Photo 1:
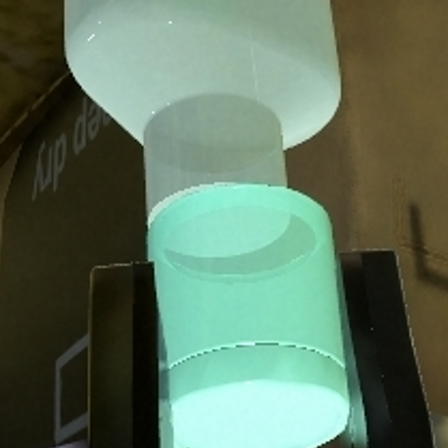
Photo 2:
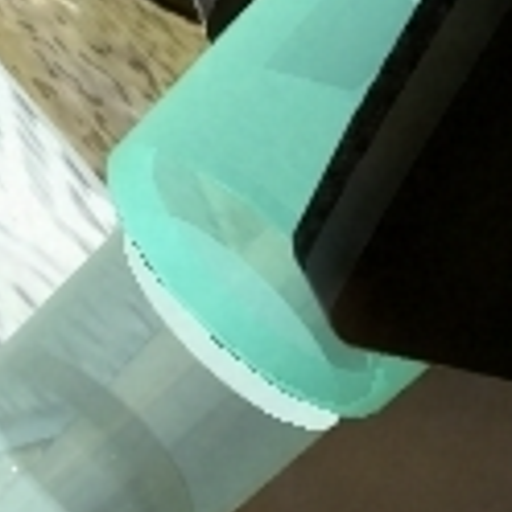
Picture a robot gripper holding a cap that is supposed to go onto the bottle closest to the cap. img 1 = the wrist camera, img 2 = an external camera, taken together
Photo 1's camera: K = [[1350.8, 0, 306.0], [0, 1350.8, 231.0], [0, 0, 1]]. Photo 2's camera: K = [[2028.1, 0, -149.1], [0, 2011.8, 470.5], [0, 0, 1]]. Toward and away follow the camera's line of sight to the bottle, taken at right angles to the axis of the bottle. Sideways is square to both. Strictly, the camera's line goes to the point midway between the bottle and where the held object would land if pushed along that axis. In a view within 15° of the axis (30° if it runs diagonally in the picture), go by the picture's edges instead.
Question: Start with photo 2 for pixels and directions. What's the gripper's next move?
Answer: Move the cap 1.2 mm down in the image and 2.1 mm towards the camera. Then push it straight on.

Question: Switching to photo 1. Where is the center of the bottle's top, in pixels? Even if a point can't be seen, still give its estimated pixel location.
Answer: (219, 221)

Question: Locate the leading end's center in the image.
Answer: (239, 232)

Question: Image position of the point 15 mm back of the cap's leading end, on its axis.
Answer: (247, 341)

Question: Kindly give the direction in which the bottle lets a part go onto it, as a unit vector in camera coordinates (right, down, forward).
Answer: [-0.09, -0.86, 0.51]

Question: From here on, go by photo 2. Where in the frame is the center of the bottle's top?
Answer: (233, 316)

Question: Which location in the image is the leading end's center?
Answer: (245, 278)

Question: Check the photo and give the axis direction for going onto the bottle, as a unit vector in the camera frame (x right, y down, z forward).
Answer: [-0.59, 0.62, 0.51]

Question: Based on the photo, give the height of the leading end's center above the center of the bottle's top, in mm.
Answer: 1.5

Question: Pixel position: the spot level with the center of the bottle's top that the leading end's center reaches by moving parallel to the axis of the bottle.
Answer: (228, 294)

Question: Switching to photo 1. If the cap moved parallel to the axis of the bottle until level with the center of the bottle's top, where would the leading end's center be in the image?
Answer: (238, 221)

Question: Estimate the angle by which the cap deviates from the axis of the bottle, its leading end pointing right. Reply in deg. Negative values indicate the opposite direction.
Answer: 0
